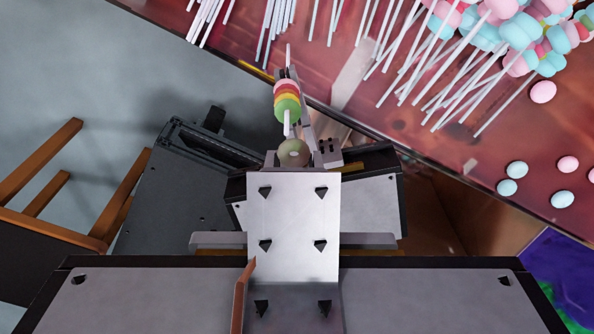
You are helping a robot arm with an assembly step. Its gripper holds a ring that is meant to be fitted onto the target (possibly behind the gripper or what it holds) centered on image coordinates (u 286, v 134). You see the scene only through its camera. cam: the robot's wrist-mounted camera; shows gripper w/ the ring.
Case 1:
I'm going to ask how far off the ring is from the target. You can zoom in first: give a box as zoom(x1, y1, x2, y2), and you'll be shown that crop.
zoom(240, 100, 340, 200)
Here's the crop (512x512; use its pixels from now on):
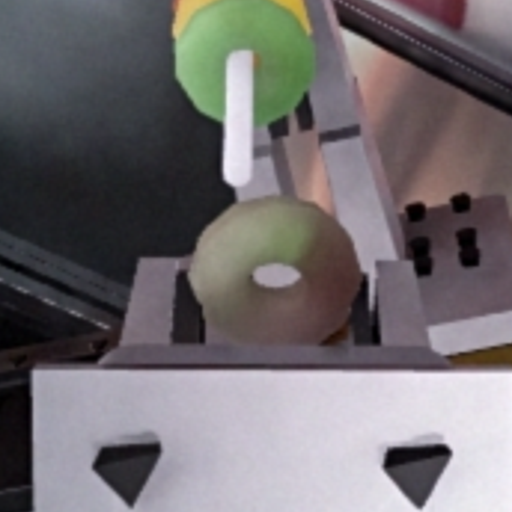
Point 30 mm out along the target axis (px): (229, 317)
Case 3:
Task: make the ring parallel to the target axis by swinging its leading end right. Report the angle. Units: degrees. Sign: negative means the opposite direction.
0
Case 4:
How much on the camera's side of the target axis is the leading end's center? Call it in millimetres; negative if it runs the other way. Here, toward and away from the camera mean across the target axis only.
-0.2
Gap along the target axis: 17.3 mm
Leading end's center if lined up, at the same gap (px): (233, 253)
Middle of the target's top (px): (237, 175)
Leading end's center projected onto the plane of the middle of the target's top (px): (277, 178)
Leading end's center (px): (275, 256)
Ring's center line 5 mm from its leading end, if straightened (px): (275, 281)
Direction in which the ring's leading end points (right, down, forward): [0.00, -0.56, 0.83]
